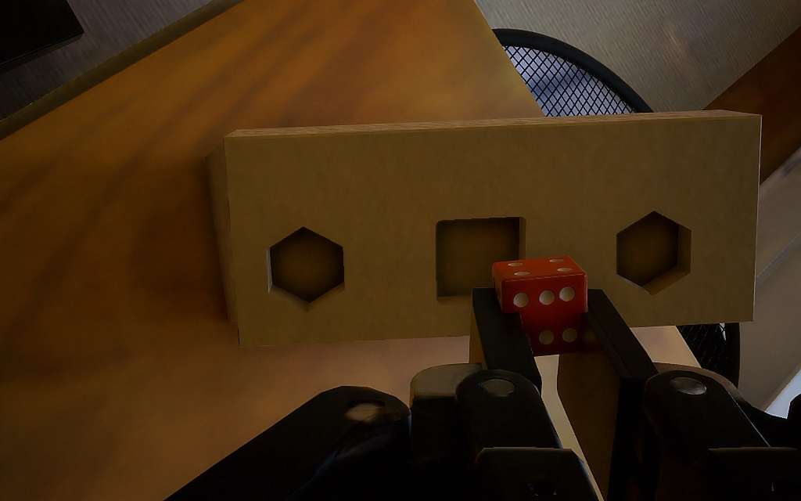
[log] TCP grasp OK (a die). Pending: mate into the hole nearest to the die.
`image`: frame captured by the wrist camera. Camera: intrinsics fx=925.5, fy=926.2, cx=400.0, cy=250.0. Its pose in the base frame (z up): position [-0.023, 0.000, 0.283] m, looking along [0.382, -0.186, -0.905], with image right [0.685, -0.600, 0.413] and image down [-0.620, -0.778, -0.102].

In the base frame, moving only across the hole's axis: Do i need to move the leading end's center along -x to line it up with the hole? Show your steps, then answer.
Move right ≈ -4.3 mm, along [0.71, -0.60, 0.37]
Move toward the bottom of the picture ≈ 1.9 mm, along [-0.53, -0.80, -0.28]
x: -4.3 × 0.71 + 1.9 × -0.53 = -4.1 mm
So: yes
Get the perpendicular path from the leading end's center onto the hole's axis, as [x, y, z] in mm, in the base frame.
[-4.1, 1.1, -2.1]
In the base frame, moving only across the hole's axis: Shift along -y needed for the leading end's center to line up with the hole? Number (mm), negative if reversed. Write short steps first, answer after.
Move right ≈ -4.3 mm, along [0.71, -0.60, 0.37]
Move toward the bottom of the picture ≈ 1.9 mm, along [-0.53, -0.80, -0.28]
y: -4.3 × -0.6 + 1.9 × -0.8 = 1.1 mm
So: -1.1
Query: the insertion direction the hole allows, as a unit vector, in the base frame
[0.47, 0.00, -0.88]
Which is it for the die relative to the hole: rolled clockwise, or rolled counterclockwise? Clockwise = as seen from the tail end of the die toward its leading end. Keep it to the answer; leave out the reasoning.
counterclockwise
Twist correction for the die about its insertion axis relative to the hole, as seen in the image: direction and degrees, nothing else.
clockwise 3°
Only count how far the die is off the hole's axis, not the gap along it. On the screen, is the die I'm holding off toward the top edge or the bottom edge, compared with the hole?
top
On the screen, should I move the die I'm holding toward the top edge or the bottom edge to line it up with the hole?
bottom
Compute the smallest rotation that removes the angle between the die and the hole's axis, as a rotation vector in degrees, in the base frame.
[0, -1, 0]
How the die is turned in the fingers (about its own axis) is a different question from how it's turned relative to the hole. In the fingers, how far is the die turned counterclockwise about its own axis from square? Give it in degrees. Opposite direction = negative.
5
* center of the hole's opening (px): [480, 261]
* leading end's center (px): [531, 295]
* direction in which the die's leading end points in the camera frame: [-0.05, -0.19, 0.98]
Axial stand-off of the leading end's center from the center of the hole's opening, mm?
Unclear from nearly end-on: about 21 to 43 mm. A side view would settle it.
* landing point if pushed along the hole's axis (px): [499, 253]
